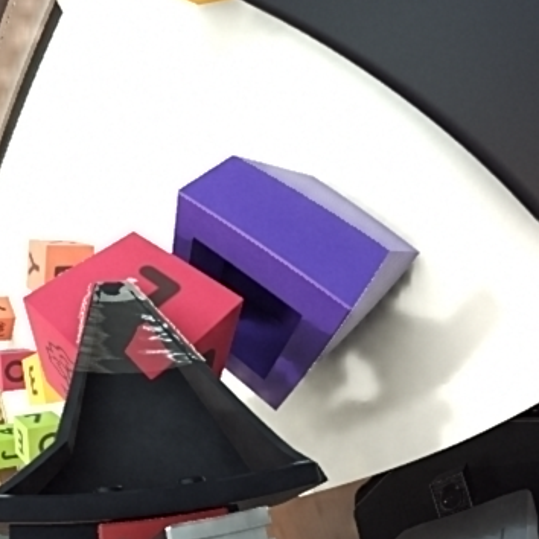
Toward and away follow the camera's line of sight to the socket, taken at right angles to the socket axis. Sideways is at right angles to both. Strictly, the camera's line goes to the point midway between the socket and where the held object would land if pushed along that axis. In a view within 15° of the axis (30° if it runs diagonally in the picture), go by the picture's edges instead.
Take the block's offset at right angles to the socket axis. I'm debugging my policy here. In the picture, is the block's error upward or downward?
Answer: Upward
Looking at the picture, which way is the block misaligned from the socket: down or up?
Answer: Up
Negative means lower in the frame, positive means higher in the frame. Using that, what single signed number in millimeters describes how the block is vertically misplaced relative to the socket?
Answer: +15 mm
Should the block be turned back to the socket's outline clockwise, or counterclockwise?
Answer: clockwise
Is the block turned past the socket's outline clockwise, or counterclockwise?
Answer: counterclockwise
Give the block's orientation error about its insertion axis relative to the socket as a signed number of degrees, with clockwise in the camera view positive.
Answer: -6°
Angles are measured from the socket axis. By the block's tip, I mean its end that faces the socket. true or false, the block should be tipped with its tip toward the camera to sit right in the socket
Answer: true
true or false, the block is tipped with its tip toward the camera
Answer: false
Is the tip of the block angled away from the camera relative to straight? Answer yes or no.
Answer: yes
